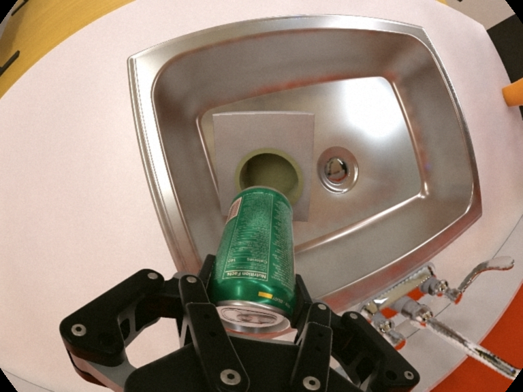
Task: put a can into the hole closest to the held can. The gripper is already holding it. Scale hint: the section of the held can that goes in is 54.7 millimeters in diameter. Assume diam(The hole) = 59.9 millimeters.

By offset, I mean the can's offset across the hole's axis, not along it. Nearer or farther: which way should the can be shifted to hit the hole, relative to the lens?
Nearer

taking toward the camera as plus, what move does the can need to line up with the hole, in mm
+12 mm

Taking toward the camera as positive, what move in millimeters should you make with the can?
12 mm

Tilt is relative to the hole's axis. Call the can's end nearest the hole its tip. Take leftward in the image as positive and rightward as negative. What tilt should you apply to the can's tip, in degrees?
-9°

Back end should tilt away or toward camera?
toward
